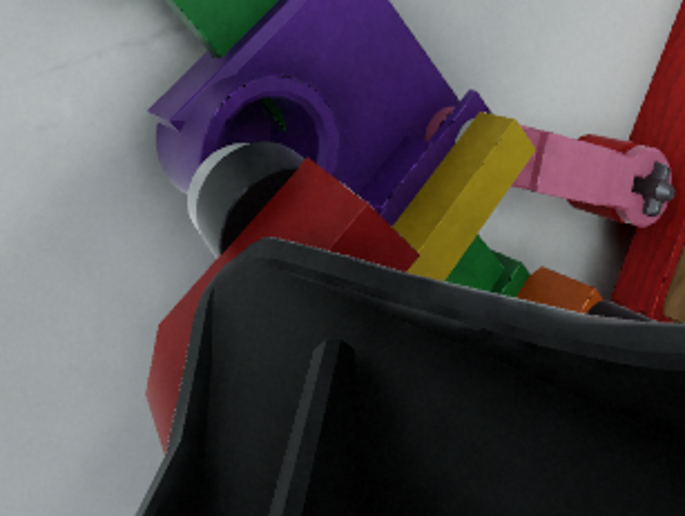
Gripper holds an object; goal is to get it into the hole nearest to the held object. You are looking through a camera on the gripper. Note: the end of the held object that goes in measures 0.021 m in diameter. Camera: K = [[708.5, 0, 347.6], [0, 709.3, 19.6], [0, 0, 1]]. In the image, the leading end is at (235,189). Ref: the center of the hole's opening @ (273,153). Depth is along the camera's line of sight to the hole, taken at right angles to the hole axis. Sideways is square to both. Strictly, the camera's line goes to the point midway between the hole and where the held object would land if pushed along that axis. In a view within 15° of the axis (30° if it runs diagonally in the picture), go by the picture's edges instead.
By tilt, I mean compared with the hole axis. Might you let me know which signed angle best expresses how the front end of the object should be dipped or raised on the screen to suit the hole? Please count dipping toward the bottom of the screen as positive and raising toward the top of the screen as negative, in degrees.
+8°
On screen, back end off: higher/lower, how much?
Lower, 8°
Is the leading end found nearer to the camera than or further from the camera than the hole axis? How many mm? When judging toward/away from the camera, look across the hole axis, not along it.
Nearer, 6.5 mm
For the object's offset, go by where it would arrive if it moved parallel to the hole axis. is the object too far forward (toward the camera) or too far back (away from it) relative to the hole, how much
too far forward, 6.5 mm
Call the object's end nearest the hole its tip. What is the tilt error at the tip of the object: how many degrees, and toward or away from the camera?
3° away from the camera
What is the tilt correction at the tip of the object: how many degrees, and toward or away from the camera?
3° toward the camera
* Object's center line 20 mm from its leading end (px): (269,227)
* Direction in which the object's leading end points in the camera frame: [-0.44, -0.13, 0.89]
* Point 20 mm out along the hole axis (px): (321,173)
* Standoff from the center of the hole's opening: 3.6 mm
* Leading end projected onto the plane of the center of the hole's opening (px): (228,186)
